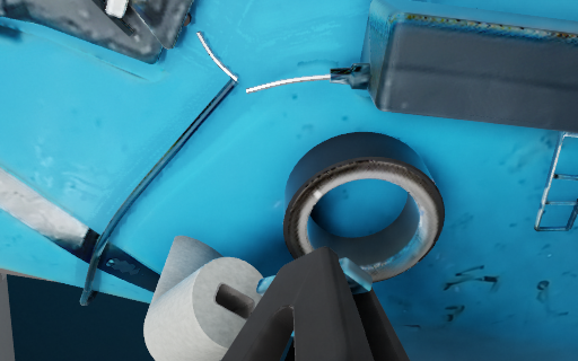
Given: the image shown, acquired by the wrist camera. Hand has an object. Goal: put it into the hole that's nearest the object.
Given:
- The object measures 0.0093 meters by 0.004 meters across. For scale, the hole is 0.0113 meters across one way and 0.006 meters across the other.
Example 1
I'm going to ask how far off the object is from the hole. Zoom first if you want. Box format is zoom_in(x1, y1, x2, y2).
zoom_in(200, 151, 410, 361)
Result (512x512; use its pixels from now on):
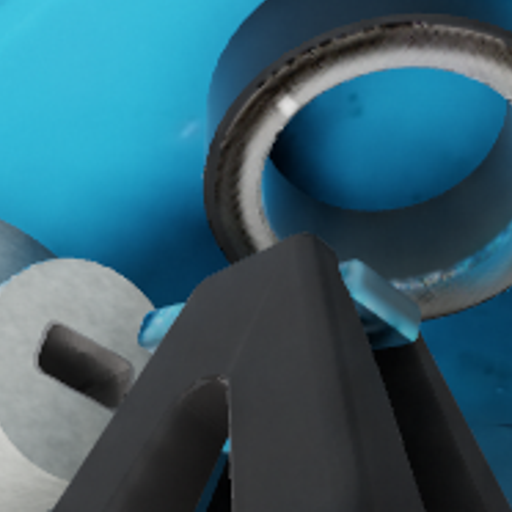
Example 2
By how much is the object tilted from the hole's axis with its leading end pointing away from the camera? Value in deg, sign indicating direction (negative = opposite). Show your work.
If it were straight, the object would be seen about 38° from end-on
It's seen about 40° from end-on
Its tail end leans 40 - 38 = 2° away from the camera, so its leading end points toward the camera
Answer: -2
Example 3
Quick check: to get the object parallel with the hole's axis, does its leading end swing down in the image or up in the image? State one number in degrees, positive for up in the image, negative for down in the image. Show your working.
Leading end at (170, 348)
20 mm back along its center line: (311, 317)
If it were straight, that would be at (293, 284)
The difference has a component of 38.3 px down in the image
At about 11.41 px/mm, that's 38.3 / 11.41 = 3.4 mm
Its tail end leans asin(3.4 / 20) = 10° that way, so its leading end points up in the image
Answer: -10
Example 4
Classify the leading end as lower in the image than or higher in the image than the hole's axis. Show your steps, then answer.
Leading end at (170, 348), hole at (85, 366)
Gap along the axis ≈ 15.5 mm
Pushed straight in, it lands at (92, 388)
Its miss has a component of 22.6 px down in the image
Scale that way ≈ 9.16 px/mm
Offset = 22.6 / 9.16 = 2.5 mm
Answer: lower
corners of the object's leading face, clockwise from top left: (142, 308), (207, 351), (197, 387), (130, 344)
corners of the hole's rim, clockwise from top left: (51, 319), (133, 365), (119, 413), (34, 367)
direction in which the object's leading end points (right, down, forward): [-0.66, 0.30, 0.68]
